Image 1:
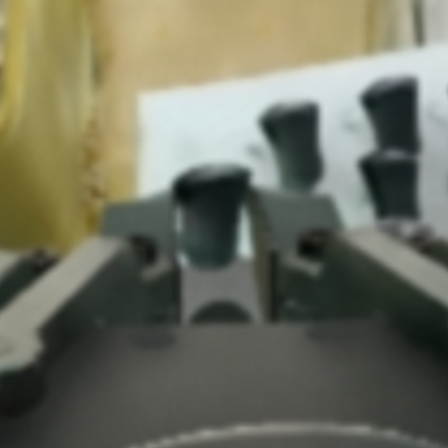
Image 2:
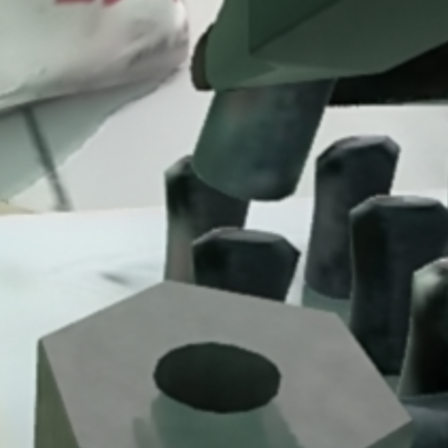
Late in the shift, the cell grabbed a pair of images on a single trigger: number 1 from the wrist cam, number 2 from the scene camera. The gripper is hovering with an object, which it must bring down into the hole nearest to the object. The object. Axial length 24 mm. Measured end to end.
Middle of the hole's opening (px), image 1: (218, 328)
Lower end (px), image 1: (209, 247)
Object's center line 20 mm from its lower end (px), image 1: (211, 187)
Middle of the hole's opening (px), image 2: (216, 376)
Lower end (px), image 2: (241, 179)
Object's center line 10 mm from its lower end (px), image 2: (272, 91)
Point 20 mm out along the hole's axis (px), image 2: (236, 214)
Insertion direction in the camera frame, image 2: [0.03, 0.86, 0.51]
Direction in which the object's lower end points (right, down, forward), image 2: [-0.19, 0.85, 0.49]
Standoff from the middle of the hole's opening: 20.6 mm
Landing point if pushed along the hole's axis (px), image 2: (221, 341)
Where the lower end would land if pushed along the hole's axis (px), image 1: (229, 299)
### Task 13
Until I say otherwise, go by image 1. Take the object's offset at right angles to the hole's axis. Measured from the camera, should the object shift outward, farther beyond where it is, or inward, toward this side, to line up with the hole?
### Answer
Inward
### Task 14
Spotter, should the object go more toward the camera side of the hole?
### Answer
Yes
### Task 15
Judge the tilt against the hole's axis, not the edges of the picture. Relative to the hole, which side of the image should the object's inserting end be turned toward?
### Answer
Right
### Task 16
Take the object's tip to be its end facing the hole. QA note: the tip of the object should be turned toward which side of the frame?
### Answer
Right
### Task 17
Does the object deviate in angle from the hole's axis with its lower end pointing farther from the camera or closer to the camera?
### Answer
Farther
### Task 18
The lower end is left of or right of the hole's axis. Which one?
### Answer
Right
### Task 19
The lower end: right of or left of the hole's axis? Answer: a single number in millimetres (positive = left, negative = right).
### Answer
-4.3
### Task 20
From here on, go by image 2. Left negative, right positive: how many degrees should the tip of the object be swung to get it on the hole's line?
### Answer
12°
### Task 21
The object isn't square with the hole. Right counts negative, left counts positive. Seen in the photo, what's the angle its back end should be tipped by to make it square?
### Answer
12°
